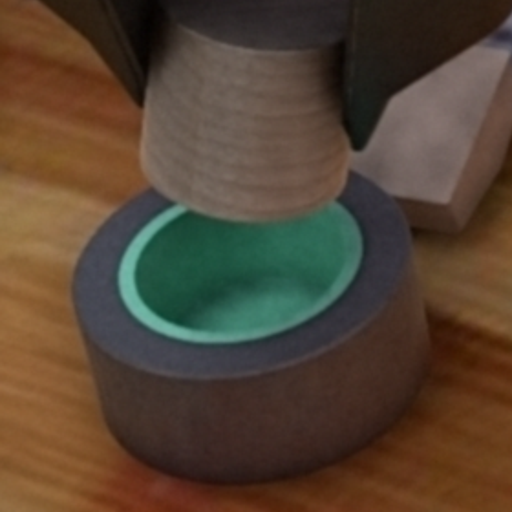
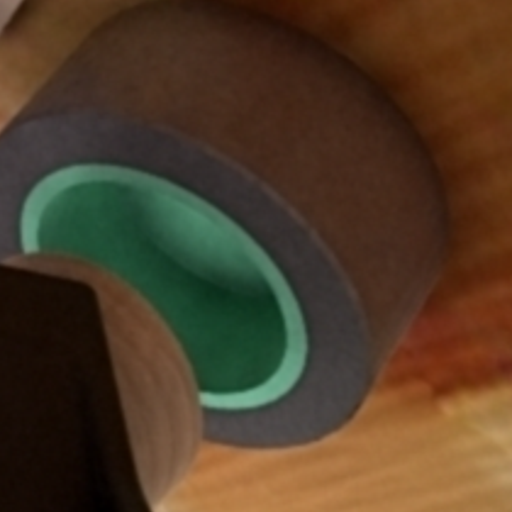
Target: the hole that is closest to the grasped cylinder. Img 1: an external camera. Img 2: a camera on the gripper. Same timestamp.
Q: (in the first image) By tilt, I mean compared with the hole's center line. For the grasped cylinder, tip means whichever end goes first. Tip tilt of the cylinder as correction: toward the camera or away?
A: As correction, the tip should be tilted 4° away from the camera.
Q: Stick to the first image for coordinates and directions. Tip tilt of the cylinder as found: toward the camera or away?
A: As found, the tip is tilted 4° toward the camera.
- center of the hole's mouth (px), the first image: [240, 260]
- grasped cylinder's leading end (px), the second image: [81, 378]
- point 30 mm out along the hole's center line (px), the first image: [205, 104]
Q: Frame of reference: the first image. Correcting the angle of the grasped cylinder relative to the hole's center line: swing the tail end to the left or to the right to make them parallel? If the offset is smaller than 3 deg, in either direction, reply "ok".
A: left
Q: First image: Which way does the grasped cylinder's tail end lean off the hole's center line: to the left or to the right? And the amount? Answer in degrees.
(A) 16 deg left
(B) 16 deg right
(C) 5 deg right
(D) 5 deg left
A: B
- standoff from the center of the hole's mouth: 18 mm
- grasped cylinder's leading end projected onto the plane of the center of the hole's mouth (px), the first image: [263, 258]
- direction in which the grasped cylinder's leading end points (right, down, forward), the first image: [-0.15, 0.84, 0.53]
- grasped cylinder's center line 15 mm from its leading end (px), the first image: [253, 80]
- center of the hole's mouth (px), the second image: [156, 291]
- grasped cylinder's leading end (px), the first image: [243, 167]
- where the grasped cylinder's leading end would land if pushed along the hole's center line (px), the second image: [160, 272]
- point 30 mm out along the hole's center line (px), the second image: [19, 475]
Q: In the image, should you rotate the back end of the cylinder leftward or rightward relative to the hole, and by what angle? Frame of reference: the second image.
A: Rightward, 10°
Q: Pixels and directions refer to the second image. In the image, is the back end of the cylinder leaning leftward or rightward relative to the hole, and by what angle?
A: Leftward, 10°
